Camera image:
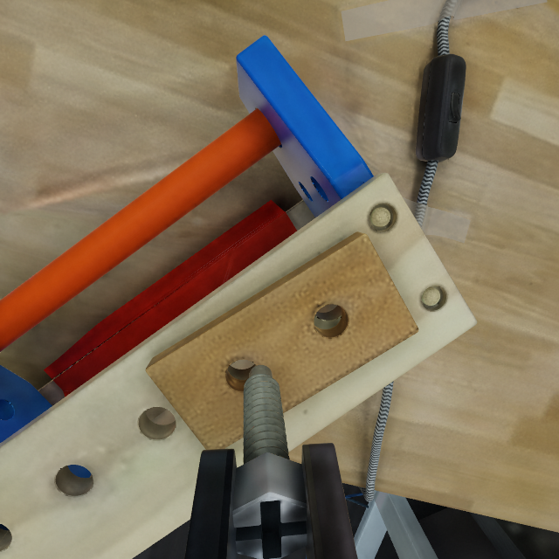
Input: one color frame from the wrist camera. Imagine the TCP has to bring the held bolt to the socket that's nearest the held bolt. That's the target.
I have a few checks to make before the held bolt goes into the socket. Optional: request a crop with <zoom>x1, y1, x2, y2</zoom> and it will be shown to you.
<zoom>180, 290, 350, 460</zoom>
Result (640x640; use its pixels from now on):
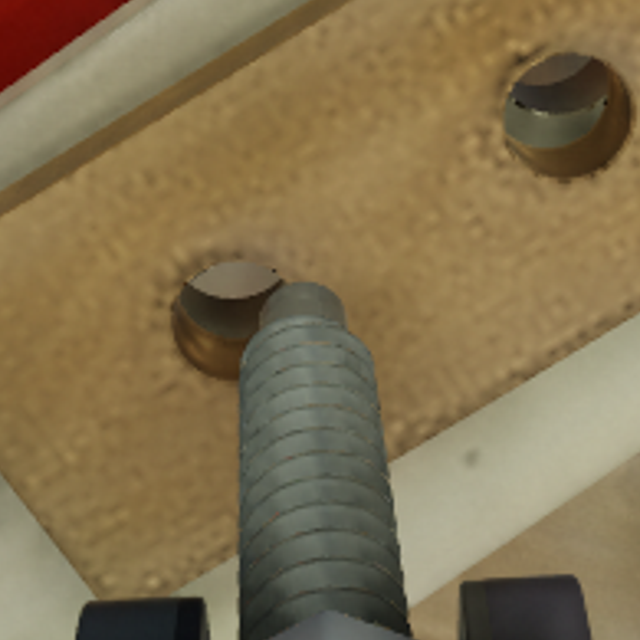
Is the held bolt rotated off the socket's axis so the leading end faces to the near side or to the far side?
near side
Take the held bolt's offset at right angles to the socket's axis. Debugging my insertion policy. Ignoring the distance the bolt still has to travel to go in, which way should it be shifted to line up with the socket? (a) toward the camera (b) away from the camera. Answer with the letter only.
b
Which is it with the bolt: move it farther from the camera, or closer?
Move it farther from the camera, 6 mm.
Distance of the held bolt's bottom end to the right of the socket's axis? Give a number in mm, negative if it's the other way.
+6
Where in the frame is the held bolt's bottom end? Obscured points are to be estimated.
(302, 314)
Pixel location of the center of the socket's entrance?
(236, 323)
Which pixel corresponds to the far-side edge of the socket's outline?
(238, 383)
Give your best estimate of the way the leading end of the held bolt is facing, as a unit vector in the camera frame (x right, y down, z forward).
[-0.09, -0.36, 0.93]
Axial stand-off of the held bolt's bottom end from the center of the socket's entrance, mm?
11 mm
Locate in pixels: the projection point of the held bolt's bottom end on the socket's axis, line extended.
(235, 380)
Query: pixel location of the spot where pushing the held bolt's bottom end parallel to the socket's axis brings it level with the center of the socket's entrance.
(298, 262)
